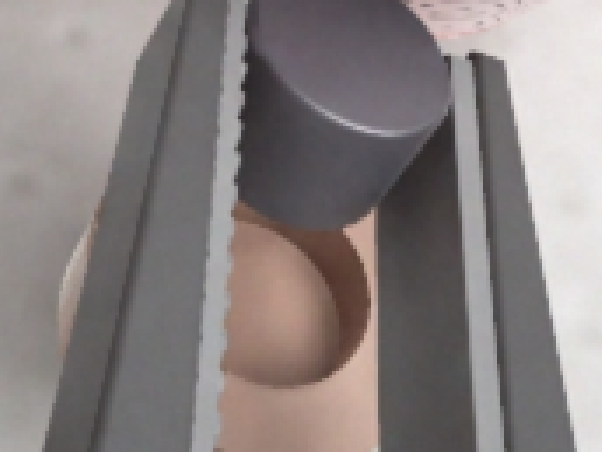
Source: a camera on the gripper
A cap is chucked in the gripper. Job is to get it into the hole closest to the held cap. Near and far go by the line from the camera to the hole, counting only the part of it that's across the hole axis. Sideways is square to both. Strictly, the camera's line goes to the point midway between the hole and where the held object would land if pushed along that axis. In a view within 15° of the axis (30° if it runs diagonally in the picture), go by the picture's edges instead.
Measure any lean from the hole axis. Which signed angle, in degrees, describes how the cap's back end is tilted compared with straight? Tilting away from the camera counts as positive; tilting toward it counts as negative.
+8°
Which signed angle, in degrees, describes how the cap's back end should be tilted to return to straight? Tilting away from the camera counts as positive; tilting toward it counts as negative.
-8°
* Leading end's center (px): (288, 142)
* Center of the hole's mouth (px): (269, 280)
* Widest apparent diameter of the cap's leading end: 214 px
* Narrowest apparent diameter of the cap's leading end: 147 px
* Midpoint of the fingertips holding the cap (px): (318, 78)
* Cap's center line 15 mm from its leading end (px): (342, 64)
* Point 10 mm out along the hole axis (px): (294, 245)
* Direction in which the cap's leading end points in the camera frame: [-0.39, 0.69, 0.61]
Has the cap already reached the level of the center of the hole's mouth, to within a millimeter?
No
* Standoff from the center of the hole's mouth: 26.1 mm
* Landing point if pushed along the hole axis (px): (222, 242)
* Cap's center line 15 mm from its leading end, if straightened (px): (334, 73)
